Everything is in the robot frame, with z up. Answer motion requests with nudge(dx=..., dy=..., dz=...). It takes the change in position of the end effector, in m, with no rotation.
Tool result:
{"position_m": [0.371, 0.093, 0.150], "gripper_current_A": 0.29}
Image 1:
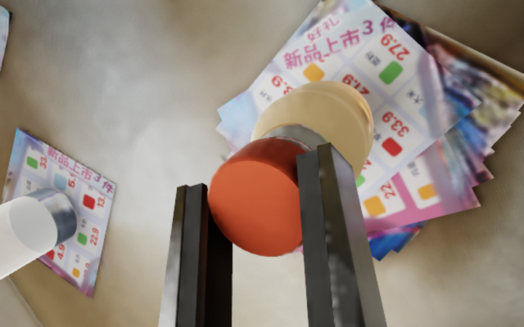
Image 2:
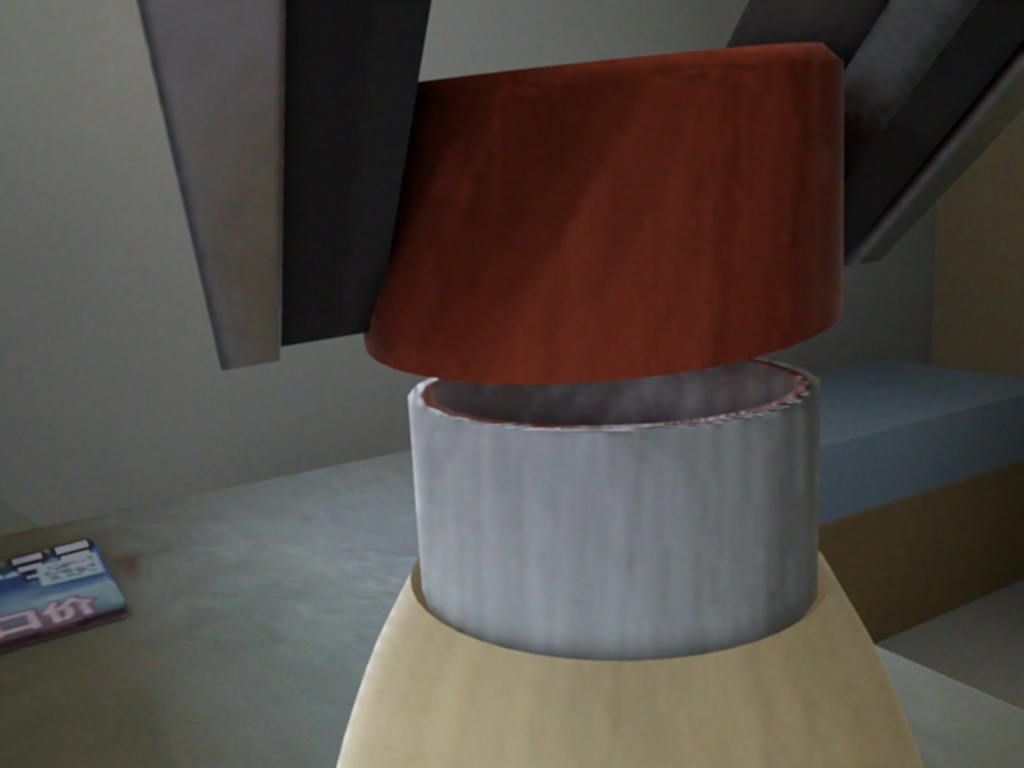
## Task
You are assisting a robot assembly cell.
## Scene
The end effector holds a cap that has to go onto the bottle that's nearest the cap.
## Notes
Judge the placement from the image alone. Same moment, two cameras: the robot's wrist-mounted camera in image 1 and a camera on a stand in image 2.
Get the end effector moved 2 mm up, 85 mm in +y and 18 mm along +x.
nudge(dx=0.018, dy=0.085, dz=0.002)
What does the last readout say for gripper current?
0.29 A
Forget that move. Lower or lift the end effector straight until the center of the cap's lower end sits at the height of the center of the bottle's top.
nudge(dx=0.000, dy=0.000, dz=-0.006)
